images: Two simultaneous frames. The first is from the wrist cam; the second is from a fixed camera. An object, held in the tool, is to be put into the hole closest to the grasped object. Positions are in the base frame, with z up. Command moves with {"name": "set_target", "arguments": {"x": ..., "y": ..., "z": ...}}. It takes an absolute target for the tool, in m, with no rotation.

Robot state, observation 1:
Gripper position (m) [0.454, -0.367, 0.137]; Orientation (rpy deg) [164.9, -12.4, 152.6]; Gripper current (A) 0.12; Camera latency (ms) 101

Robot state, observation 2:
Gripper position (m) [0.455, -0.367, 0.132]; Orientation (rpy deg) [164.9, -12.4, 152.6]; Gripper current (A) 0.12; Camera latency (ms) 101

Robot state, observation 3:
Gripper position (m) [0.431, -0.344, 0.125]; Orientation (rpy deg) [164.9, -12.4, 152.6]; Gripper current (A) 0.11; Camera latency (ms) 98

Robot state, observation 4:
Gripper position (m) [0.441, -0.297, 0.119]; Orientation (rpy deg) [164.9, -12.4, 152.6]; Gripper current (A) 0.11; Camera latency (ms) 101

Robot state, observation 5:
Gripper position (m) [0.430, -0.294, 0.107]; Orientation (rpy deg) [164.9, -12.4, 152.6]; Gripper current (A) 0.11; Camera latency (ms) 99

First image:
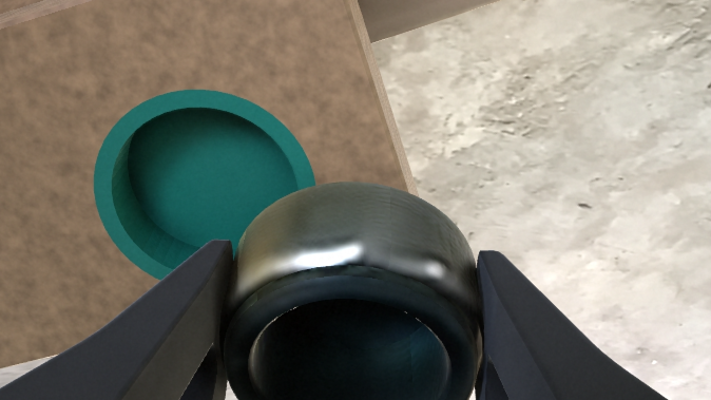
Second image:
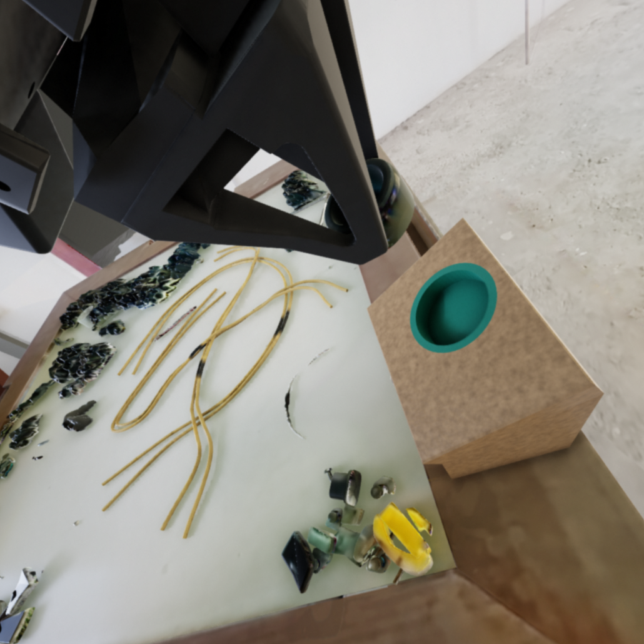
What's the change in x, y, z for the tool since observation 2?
[-0.025, 0.073, -0.025]

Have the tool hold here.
{"name": "set_target", "arguments": {"x": 0.430, "y": -0.294, "z": 0.107}}
